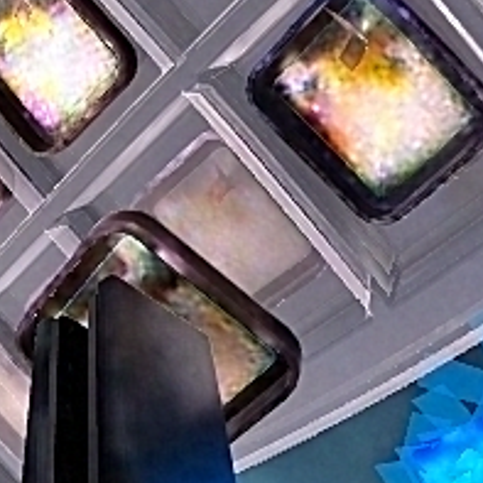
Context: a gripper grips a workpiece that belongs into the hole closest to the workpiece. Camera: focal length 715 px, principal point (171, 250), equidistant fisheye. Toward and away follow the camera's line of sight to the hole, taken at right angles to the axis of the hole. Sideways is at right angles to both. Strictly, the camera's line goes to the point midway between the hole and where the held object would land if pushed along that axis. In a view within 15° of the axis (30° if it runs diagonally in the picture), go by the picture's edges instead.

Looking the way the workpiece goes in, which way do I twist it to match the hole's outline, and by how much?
Clockwise, 7°
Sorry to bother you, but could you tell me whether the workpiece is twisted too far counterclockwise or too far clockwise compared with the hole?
Counterclockwise
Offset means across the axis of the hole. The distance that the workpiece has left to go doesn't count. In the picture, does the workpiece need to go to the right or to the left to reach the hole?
It needs to go to the left.
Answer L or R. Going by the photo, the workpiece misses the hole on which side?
R
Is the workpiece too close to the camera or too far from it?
Too close
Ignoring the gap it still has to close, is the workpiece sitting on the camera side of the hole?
Yes
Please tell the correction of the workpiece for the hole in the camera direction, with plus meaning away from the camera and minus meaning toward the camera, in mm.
+4 mm
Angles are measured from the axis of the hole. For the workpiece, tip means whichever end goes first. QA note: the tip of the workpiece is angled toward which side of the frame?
Left
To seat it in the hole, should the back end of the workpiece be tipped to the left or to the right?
left
